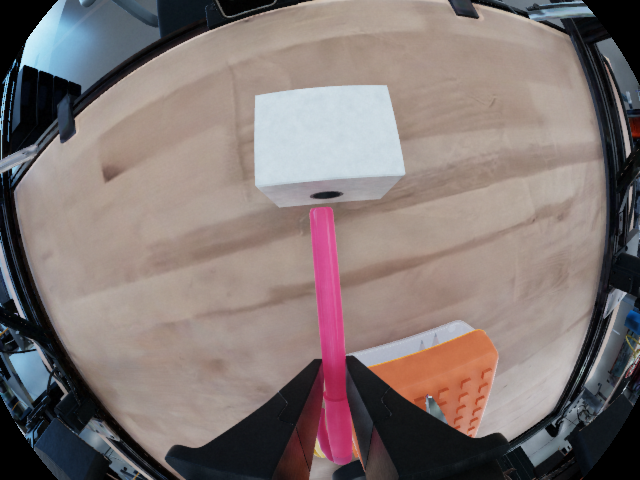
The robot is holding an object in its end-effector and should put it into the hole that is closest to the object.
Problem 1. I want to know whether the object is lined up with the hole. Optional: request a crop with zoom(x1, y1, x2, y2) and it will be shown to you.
zoom(220, 140, 380, 300)
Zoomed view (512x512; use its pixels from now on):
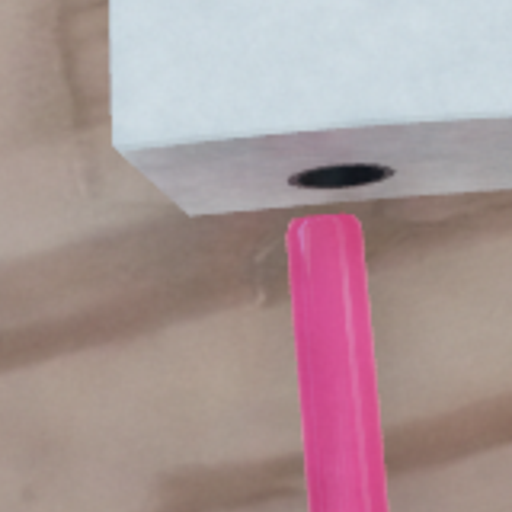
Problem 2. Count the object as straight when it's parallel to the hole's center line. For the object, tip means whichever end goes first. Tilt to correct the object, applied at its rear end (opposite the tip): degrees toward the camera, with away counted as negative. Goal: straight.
3.9°
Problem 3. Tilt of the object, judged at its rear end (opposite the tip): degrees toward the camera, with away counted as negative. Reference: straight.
-3.9°
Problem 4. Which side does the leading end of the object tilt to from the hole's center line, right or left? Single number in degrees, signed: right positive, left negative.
-0.2
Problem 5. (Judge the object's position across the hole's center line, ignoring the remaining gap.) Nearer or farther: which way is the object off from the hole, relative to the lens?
Nearer
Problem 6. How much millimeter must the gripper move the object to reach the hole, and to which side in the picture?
2.8 mm to the right
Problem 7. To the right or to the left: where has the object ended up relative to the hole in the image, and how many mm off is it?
To the left, 2.8 mm
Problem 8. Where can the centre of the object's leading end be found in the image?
x=322, y=218
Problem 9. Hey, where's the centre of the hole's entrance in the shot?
x=341, y=177
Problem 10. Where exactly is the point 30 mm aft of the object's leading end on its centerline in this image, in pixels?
x=343, y=455
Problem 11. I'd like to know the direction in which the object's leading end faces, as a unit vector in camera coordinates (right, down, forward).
[-0.09, -1.00, -0.02]
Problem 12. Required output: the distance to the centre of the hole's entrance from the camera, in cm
10.6 cm
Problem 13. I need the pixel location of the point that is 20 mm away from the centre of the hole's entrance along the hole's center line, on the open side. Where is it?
x=354, y=325
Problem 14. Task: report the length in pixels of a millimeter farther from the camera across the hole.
1.7
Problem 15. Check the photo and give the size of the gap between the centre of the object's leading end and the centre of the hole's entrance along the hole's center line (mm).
6.5 mm
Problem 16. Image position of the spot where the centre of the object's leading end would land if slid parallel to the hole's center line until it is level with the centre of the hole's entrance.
x=318, y=168
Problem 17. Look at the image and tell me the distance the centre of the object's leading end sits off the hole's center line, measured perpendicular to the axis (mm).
6.8 mm
